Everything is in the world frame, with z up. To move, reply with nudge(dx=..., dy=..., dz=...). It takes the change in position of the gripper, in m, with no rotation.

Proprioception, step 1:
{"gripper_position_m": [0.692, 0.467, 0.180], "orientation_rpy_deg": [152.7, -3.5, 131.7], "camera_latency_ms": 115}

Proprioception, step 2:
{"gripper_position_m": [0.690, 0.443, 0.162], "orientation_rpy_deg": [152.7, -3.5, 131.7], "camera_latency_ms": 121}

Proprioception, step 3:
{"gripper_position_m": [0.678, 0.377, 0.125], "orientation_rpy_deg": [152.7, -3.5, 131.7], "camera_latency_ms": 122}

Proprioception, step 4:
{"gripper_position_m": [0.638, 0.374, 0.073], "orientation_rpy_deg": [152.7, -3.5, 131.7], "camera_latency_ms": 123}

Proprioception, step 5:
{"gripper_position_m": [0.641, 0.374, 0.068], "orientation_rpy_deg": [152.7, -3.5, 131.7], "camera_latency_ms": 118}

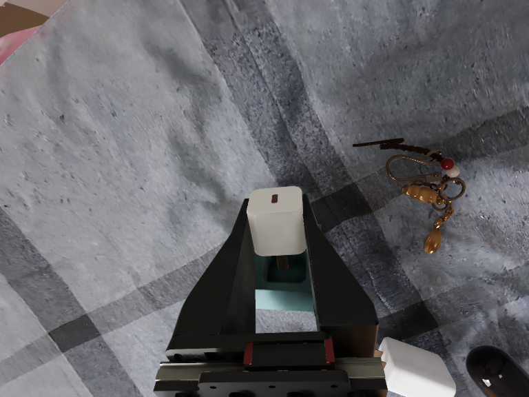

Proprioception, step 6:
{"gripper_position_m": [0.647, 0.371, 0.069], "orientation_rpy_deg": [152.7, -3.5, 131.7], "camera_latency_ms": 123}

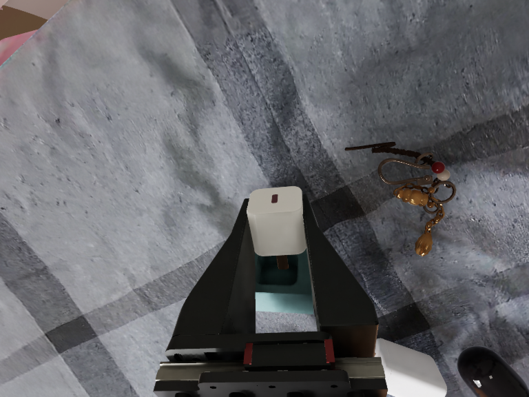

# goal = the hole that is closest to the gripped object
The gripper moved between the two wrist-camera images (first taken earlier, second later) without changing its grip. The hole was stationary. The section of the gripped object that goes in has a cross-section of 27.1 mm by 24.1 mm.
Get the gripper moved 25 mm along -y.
nudge(dx=0.000, dy=-0.025, dz=0.000)
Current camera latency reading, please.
123 ms
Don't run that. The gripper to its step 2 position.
nudge(dx=0.043, dy=0.072, dz=0.093)
